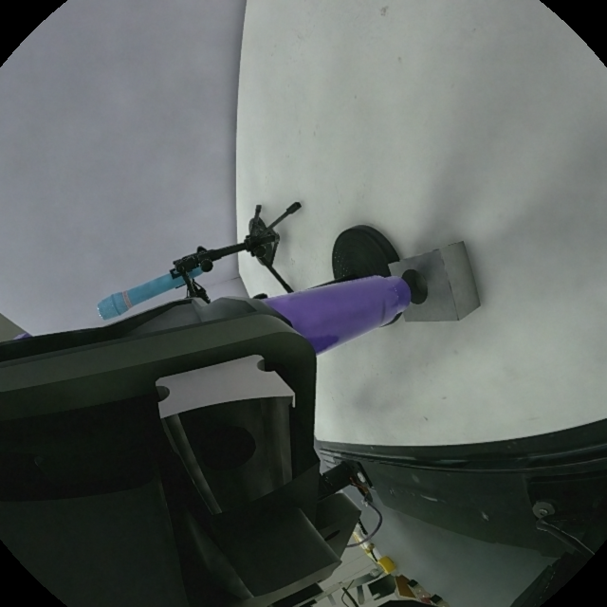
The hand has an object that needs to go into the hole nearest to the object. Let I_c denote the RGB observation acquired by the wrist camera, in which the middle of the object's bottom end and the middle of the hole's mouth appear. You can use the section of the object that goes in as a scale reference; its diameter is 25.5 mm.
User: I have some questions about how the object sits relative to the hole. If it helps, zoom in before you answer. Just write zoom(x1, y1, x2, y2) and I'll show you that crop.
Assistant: zoom(320, 200, 510, 390)
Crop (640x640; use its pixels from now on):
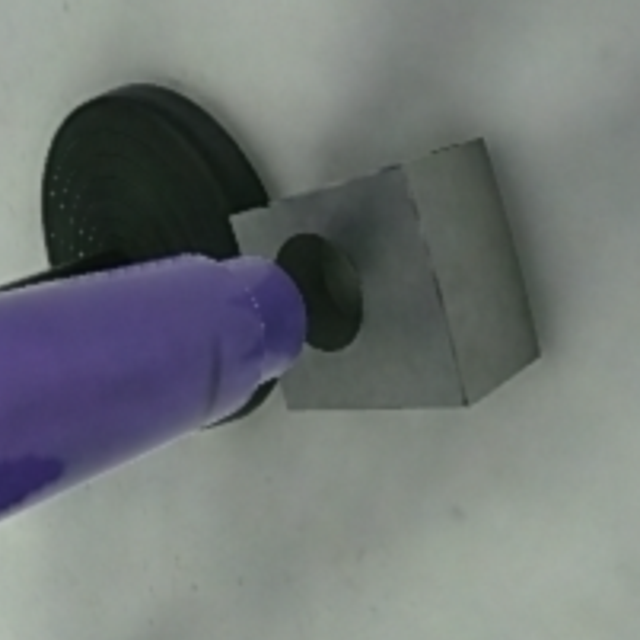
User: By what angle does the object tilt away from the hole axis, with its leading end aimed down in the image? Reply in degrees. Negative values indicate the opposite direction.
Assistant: 2
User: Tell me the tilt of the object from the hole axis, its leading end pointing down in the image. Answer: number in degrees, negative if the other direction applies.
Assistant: 2
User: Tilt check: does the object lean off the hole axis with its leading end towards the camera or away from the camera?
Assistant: Away
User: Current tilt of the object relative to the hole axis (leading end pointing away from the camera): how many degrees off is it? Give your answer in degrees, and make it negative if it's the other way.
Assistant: 16
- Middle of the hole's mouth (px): [316, 293]
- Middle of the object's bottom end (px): [256, 316]
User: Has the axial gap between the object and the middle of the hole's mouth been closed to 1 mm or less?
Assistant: No
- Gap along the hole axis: 18.9 mm
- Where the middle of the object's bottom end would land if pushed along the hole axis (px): [317, 290]
